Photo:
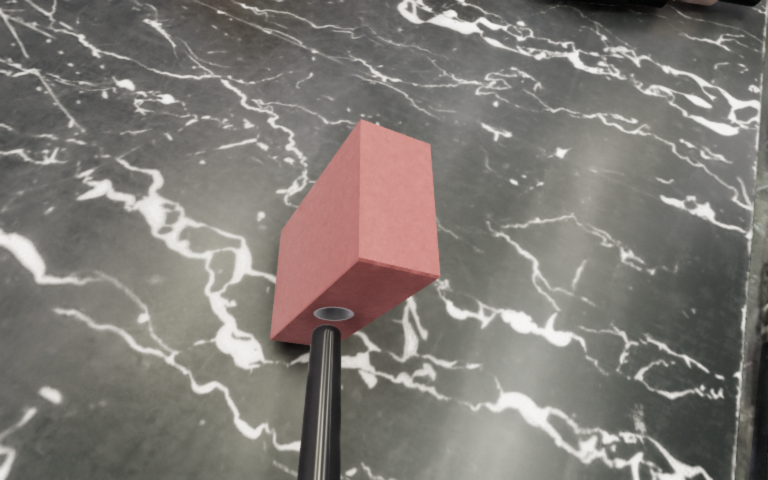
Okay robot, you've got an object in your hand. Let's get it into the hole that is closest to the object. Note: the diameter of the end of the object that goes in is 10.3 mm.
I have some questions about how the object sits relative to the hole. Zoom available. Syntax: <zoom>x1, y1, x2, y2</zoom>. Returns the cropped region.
<zoom>220, 270, 430, 480</zoom>
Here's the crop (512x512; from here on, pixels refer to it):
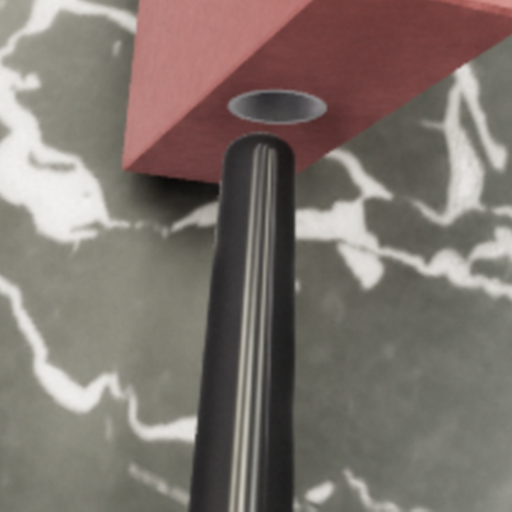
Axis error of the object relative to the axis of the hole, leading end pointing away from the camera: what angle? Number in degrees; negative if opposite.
7
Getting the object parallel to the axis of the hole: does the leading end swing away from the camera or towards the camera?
Towards
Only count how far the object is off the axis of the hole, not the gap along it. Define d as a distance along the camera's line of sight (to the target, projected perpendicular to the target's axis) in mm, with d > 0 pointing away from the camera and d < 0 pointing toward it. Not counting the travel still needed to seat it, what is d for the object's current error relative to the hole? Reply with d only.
-2.3
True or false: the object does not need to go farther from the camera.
False
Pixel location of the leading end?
(260, 136)
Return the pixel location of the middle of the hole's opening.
(277, 107)
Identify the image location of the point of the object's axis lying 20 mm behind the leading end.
(253, 295)
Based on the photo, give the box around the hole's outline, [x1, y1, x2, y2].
[234, 92, 320, 121]
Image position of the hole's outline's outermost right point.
(320, 108)
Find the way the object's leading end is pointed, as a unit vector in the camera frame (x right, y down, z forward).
[-0.03, -0.81, 0.59]
